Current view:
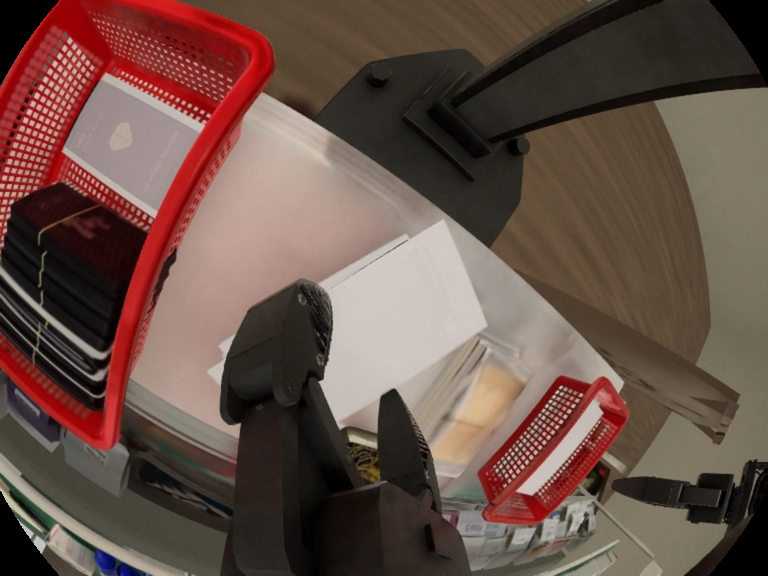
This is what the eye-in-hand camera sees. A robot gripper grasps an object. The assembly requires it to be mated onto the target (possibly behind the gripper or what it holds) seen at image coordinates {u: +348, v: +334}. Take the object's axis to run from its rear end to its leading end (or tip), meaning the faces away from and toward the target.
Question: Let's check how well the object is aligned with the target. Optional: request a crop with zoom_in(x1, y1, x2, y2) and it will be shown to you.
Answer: zoom_in(120, 120, 560, 560)
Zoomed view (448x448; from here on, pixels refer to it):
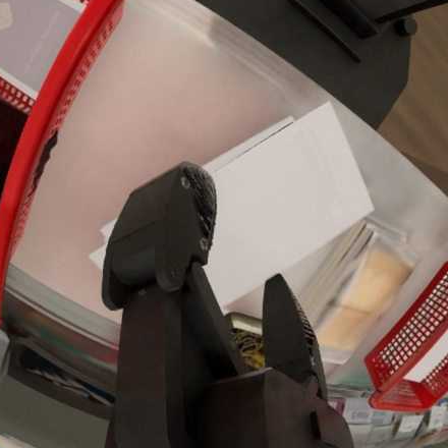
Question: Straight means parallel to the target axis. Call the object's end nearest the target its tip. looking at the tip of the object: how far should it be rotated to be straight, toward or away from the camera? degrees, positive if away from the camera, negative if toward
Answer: +7°
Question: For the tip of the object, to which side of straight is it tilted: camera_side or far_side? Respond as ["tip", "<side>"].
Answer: ["tip", "camera_side"]
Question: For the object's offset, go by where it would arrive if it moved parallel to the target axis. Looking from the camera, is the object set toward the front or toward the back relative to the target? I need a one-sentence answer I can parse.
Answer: It is set toward the front.
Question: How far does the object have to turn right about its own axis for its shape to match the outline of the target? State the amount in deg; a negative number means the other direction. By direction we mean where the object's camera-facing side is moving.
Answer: 0
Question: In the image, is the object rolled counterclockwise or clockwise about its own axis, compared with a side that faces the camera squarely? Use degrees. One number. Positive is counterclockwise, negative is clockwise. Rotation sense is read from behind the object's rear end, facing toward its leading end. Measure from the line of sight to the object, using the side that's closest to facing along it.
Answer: +13
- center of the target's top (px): [232, 218]
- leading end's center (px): [240, 234]
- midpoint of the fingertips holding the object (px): [241, 220]
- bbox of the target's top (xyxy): [119, 118, 339, 302]
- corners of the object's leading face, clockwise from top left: [89, 255], [328, 101], [373, 208], [173, 332]
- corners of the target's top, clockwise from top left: [119, 236], [296, 118], [339, 197], [178, 302]
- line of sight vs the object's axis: 33°
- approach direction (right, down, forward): [-0.25, -0.22, 0.94]
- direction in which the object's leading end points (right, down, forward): [-0.28, -0.33, 0.90]
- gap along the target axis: 41 mm
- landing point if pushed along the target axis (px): [231, 212]
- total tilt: 7°
